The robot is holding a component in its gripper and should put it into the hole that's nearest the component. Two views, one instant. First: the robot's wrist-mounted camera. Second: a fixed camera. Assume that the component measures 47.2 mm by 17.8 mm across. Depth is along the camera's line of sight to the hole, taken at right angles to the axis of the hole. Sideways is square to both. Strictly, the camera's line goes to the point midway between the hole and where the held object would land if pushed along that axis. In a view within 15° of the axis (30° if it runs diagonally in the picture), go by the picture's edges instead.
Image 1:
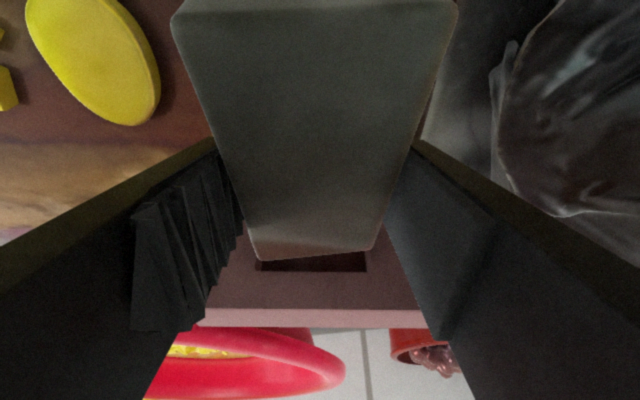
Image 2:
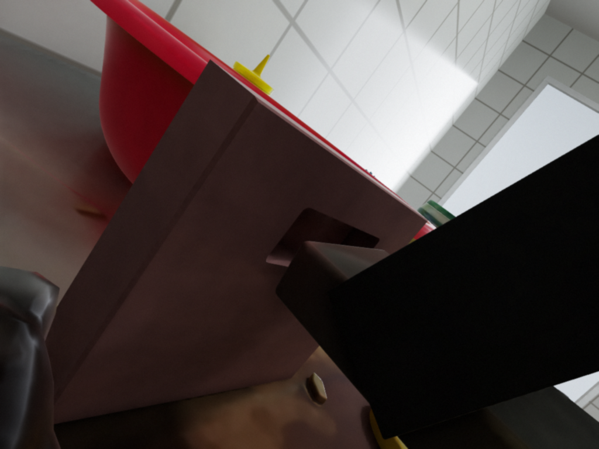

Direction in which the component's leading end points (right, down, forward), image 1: [-0.02, 0.63, 0.78]
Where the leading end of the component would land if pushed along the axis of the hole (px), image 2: [324, 256]
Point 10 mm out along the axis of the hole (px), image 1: [313, 237]
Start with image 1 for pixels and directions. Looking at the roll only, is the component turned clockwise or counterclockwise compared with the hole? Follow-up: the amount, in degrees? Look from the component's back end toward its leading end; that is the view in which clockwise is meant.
Counterclockwise, 7.0 deg
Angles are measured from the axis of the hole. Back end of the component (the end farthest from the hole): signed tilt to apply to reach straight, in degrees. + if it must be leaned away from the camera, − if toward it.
4.0°
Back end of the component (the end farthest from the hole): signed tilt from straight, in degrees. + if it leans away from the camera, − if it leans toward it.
-4.0°
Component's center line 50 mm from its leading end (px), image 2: [472, 395]
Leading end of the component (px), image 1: [313, 238]
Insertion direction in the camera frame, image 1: [-0.01, 0.68, 0.73]
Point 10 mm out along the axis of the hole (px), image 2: [350, 269]
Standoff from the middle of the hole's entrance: 5 mm
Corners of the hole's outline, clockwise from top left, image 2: [306, 206], [381, 239], [347, 278], [263, 261]
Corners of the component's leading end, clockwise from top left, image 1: [259, 225], [362, 217], [371, 251], [258, 263]
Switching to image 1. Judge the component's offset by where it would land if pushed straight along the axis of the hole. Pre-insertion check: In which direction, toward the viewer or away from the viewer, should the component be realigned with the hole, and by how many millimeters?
Toward the viewer, 3 mm
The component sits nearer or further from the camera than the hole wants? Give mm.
Further, 3 mm.
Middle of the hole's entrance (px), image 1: [313, 250]
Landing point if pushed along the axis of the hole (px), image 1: [313, 244]
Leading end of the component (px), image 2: [334, 266]
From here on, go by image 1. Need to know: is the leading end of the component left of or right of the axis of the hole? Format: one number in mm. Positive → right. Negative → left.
0
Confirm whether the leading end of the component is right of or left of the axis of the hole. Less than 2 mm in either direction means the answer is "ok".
ok
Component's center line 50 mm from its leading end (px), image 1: [313, 145]
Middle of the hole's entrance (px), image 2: [330, 248]
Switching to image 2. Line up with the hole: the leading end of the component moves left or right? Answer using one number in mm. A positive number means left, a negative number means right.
-3
